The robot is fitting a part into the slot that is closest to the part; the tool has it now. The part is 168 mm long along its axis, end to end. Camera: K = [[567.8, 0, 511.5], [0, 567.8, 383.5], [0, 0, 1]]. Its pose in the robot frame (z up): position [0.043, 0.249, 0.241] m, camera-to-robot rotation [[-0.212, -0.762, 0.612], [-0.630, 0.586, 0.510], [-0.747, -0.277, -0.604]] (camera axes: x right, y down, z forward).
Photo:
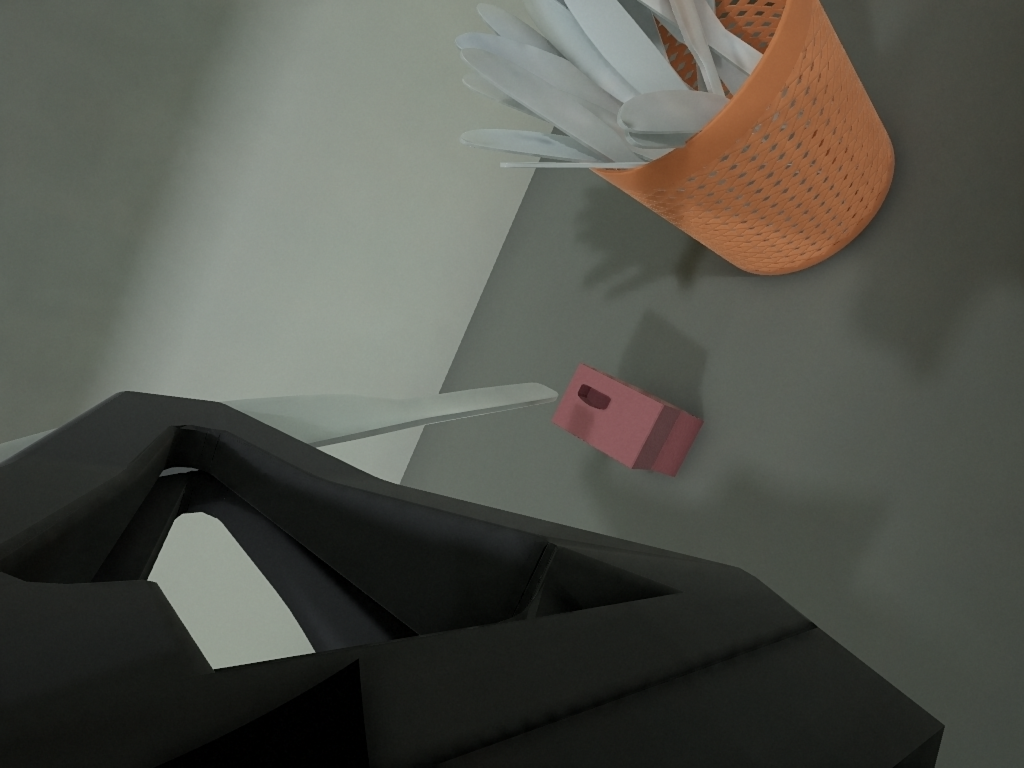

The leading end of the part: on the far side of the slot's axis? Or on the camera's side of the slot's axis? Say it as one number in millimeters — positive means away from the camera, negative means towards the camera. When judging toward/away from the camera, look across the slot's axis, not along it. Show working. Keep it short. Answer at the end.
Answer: Leading end at (548, 390), slot at (593, 397)
Gap along the axis ≈ 54.8 mm
Pushed straight in, it lands at (604, 406)
Its miss has a component of 13.6 px towards the camera
Scale that way ≈ 2.06 px/mm
Offset = 13.6 / 2.06 = 6.6 mm
Answer: -6.6

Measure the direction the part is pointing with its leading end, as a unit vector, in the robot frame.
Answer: [0.50, 0.19, -0.84]

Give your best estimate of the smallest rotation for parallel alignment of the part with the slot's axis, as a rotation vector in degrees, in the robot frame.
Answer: [-1, 13, 2]

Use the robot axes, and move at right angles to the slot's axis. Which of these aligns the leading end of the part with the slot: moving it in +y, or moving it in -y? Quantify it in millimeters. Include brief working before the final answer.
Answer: Move down in the image ≈ -2.3 mm, along [-0.67, 0.74, -0.07]
Move away from the camera ≈ 6.6 mm, along [0.68, 0.64, 0.35]
y: -2.3 × 0.74 + 6.6 × 0.64 = 2.5 mm
Answer: 2.5 mm +y

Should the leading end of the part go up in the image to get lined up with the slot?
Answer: yes

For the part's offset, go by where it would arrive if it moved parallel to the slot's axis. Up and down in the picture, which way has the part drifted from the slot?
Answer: Down

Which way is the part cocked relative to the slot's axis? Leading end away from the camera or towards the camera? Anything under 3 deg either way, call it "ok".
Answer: away

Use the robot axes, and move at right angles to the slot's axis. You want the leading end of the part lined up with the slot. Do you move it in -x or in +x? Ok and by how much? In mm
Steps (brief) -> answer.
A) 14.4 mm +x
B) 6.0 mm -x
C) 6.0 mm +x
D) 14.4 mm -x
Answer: Move down in the image ≈ -2.3 mm, along [-0.67, 0.74, -0.07]
Move away from the camera ≈ 6.6 mm, along [0.68, 0.64, 0.35]
x: -2.3 × -0.67 + 6.6 × 0.68 = 6.0 mm
Answer: C
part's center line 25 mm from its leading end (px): (521, 394)
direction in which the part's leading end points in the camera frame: [0.40, -0.04, 0.91]
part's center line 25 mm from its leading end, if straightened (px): (512, 380)
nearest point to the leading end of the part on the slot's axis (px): (534, 380)
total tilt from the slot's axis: 13 deg
